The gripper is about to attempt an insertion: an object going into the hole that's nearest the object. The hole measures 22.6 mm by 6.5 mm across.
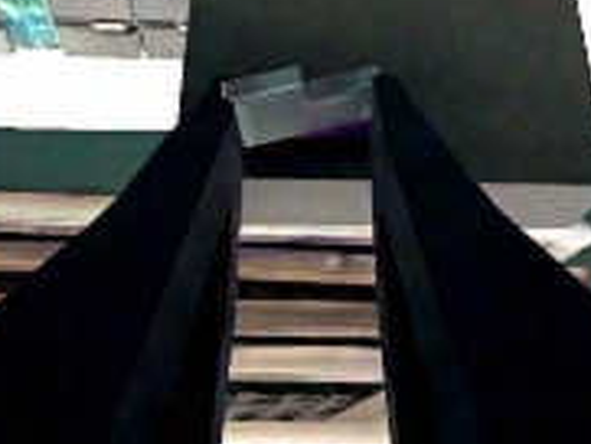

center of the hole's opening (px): [317, 134]
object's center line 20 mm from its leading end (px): [304, 75]
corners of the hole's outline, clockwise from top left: [239, 109], [395, 113], [397, 159], [236, 156]
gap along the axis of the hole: 11.4 mm
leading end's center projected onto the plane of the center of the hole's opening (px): [303, 151]
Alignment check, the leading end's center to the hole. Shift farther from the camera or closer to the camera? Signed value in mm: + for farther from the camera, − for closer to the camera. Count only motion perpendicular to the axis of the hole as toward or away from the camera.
+2.8
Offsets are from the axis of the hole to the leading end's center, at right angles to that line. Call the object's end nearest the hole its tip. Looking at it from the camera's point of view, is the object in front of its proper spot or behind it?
front
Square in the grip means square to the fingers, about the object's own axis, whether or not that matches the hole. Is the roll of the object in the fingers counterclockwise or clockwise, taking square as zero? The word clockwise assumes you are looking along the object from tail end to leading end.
counterclockwise
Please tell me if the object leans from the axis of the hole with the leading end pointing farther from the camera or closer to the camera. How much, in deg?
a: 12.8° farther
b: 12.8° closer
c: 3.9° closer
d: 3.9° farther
d
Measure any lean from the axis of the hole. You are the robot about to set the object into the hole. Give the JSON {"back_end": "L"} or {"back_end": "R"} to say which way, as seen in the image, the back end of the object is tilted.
{"back_end": "L"}
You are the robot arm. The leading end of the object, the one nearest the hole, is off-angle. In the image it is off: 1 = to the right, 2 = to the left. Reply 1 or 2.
1
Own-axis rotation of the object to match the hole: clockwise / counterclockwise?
clockwise
